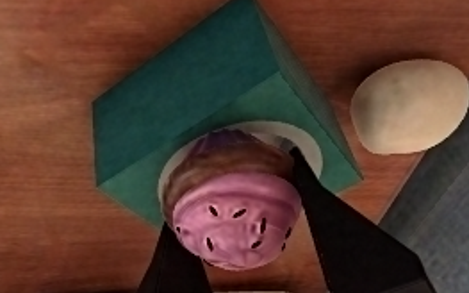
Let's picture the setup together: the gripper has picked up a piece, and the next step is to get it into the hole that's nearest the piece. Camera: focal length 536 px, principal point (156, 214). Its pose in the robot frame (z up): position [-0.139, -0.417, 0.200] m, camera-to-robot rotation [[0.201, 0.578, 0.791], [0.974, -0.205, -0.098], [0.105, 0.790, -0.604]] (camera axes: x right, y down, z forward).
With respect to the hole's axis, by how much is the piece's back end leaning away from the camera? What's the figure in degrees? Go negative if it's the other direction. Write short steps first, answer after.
If it were straight, the piece would be seen about 48° from end-on
It's seen about 46° from end-on
Its back end leans 48 - 46 = 2° towards the camera, so its leading end points away from the camera
Answer: -2
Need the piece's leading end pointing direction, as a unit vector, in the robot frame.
[0.04, 0.03, -1.00]
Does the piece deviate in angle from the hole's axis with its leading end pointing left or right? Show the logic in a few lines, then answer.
Leading end at (223, 153)
50 mm back along its center line: (244, 259)
If it were straight, that would be at (250, 260)
The difference has a component of 4.7 px left
At about 3.02 px/mm, that's 4.7 / 3.02 = 1.6 mm
Its back end leans asin(1.6 / 50) = 2° that way, so its leading end points right
Answer: right
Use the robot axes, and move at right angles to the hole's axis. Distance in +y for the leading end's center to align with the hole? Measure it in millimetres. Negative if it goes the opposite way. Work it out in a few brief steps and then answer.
Move right ≈ 3.5 mm, along [-0.07, 1.00, 0.00]
Move away from the camera ≈ 23.3 mm, along [1.00, 0.07, 0.00]
y: 3.5 × 1.0 + 23.3 × 0.07 = 5.1 mm
Answer: 5.1
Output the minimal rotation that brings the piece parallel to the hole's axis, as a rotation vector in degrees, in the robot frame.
[-2, 2, 0]
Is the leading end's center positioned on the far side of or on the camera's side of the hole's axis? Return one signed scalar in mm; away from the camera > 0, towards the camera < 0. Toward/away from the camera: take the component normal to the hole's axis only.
-23.3
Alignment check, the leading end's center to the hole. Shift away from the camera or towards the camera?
away
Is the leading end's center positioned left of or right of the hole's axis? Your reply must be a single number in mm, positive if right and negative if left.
-3.5
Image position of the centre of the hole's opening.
(239, 181)
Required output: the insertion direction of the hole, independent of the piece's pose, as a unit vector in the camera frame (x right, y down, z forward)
[-0.11, -0.79, 0.60]
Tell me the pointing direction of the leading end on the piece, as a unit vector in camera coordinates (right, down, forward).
[-0.07, -0.78, 0.63]
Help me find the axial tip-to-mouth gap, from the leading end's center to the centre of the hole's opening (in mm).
2.7
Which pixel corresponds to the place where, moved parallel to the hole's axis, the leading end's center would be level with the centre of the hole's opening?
(222, 148)
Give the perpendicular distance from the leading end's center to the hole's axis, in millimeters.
23.6
